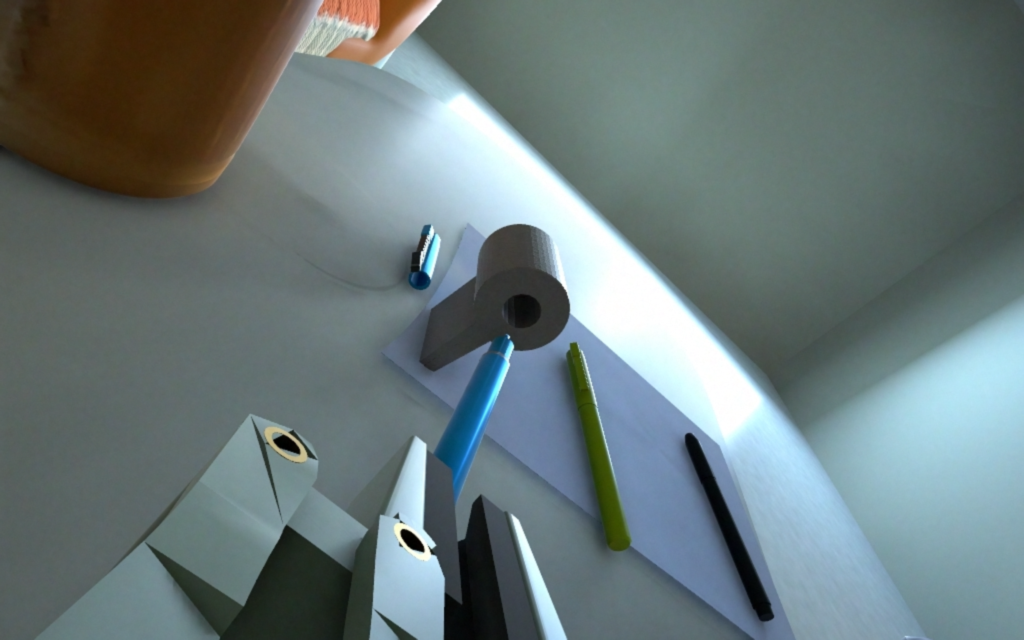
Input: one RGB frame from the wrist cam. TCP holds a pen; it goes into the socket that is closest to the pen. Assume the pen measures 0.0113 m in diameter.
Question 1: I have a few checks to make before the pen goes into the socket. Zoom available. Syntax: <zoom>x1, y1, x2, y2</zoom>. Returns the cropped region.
<zoom>400, 240, 580, 420</zoom>
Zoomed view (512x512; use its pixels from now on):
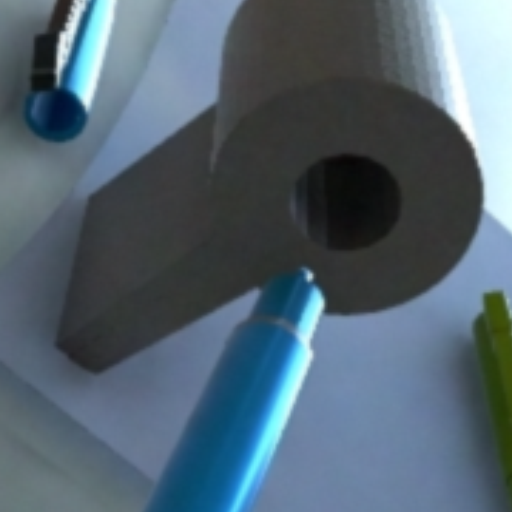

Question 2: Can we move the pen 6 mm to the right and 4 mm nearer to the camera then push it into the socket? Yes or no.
No. Tilt the pen's back end 12° to the right and 6° further from the camera, pivoting on its leading end. Then make that move, and slide it straight in.

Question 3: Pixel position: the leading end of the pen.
(305,273)

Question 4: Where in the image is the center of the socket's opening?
(346,203)

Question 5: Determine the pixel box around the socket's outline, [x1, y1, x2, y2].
[290, 154, 401, 250]

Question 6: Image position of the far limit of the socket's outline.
(347,251)

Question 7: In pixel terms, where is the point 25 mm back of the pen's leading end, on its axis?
(266,360)

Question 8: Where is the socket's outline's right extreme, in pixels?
(402,201)

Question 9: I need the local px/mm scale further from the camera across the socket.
5.9

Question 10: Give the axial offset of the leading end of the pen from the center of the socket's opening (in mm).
13 mm

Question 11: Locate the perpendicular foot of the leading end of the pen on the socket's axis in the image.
(348,249)

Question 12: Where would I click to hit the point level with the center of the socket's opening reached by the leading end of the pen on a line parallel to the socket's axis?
(304,227)

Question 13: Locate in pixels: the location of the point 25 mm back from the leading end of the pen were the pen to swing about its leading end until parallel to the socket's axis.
(306,379)
